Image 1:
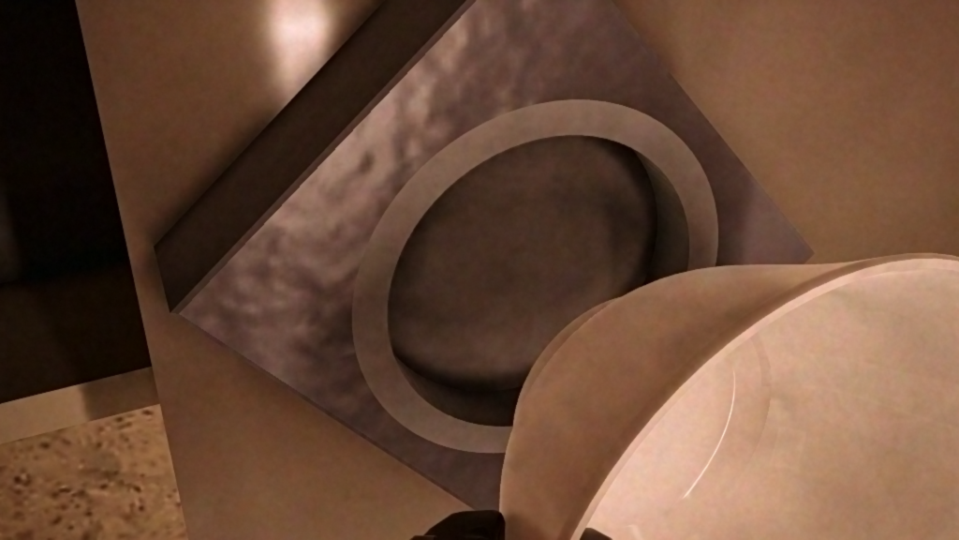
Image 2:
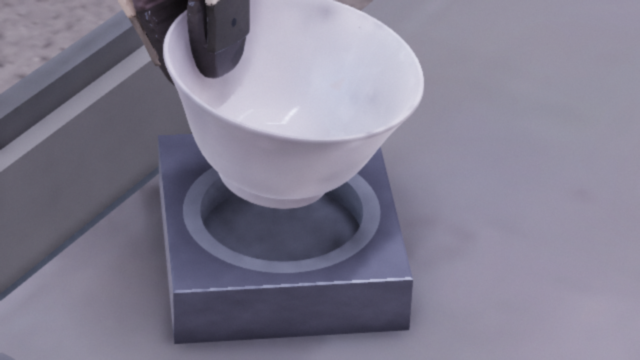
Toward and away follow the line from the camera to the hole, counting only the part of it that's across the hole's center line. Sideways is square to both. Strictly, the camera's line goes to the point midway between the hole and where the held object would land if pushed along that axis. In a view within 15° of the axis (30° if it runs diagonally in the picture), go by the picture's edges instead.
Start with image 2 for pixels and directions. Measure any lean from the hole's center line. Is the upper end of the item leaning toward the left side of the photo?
No
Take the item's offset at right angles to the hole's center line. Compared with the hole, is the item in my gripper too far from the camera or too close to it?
It's too close to the camera.
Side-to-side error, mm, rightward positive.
-4.5 mm
